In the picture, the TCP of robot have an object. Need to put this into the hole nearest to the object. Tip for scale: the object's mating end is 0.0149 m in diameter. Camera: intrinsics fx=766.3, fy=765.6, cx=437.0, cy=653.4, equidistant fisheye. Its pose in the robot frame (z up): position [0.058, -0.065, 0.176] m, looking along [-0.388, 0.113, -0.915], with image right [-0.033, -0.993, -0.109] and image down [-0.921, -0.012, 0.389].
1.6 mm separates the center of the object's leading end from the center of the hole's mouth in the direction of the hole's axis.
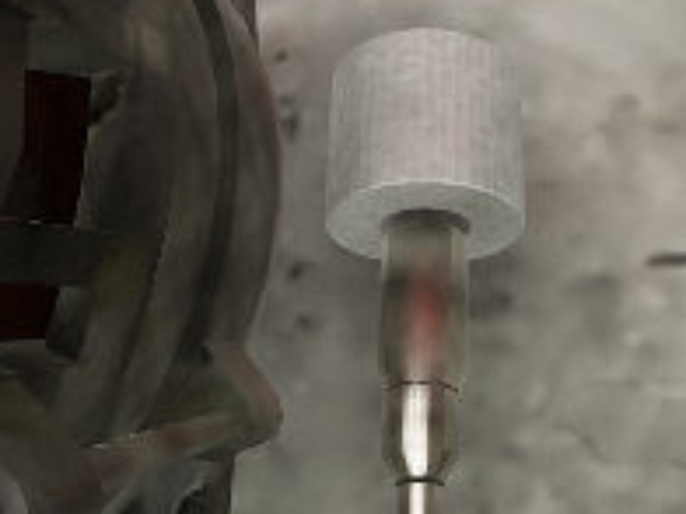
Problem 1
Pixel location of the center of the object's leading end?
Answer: [425, 240]
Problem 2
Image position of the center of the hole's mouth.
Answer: [425, 227]
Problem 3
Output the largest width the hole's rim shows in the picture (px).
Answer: 93
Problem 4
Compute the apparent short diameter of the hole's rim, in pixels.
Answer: 38
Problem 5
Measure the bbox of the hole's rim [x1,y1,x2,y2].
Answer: [378, 207, 471, 245]
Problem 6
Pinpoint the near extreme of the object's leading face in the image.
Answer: [425, 217]
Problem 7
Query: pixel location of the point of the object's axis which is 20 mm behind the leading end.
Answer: [422, 339]
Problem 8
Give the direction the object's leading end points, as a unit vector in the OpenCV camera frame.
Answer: [0.01, -1.00, 0.03]
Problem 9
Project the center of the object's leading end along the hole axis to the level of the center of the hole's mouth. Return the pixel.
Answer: [425, 232]
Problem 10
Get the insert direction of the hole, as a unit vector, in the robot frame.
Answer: [0.96, 0.00, -0.29]
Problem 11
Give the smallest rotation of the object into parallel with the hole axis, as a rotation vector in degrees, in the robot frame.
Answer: [0, -8, 0]
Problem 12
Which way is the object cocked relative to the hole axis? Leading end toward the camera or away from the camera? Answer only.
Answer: Away
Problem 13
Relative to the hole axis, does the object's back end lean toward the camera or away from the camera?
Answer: Toward
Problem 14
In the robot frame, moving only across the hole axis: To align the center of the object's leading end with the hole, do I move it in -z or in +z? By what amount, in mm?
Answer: 1.9 mm +z
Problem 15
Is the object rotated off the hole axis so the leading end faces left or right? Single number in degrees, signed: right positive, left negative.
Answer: 1
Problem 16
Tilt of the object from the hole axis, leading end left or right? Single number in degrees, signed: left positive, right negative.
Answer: -1
